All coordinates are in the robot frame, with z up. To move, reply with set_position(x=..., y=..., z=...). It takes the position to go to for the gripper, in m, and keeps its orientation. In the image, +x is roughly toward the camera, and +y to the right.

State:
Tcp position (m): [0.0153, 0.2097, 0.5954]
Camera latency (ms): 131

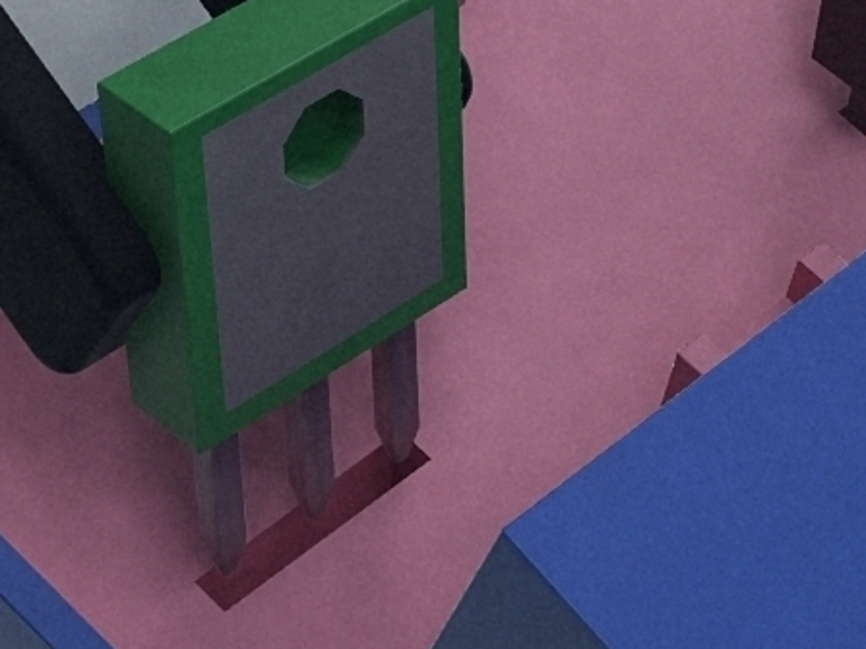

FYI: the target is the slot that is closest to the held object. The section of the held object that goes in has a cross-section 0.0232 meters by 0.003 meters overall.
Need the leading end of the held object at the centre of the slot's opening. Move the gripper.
set_position(x=0.0151, y=0.2098, z=0.5940)
